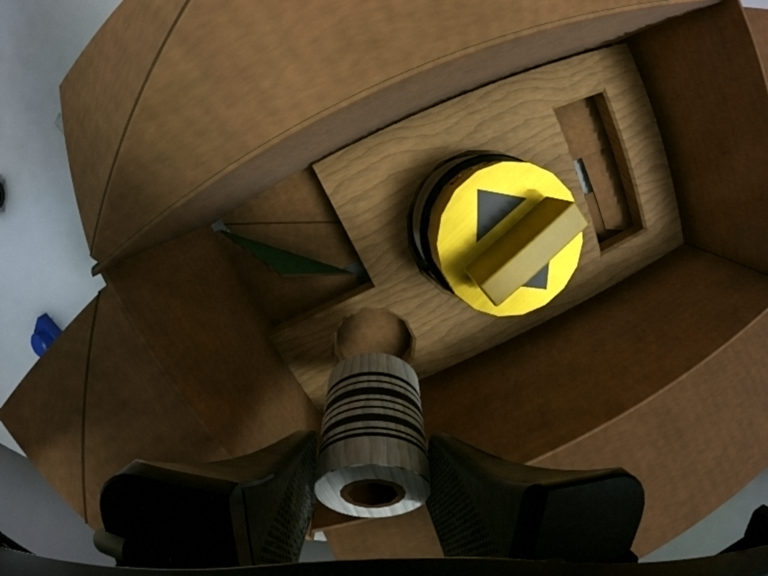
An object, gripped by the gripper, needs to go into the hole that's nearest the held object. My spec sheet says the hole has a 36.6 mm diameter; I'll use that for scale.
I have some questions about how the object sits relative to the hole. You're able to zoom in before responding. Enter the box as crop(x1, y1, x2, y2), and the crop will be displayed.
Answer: crop(230, 210, 550, 530)
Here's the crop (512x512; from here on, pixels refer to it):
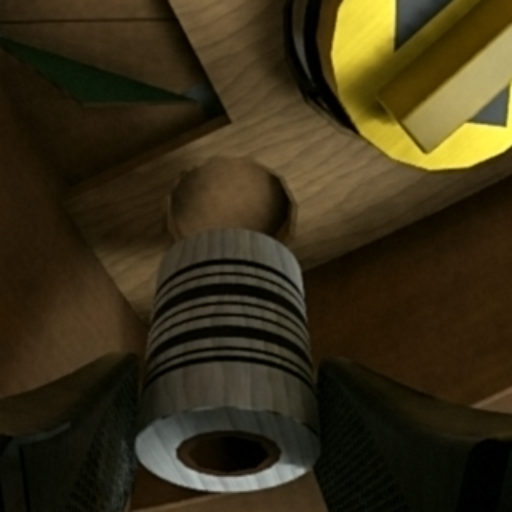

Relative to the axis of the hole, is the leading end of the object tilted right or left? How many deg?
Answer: 0 deg

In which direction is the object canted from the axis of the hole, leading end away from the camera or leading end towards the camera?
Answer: Towards

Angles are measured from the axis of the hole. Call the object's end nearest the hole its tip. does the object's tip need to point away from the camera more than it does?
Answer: yes
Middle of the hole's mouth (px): (229, 218)
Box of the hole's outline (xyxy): [164, 157, 295, 274]
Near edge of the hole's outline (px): (230, 156)
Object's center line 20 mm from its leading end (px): (228, 348)
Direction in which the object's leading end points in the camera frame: [-0.02, -0.50, 0.87]
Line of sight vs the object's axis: 45 deg
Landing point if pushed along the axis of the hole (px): (229, 212)
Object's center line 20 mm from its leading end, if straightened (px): (228, 334)
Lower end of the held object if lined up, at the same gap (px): (228, 289)
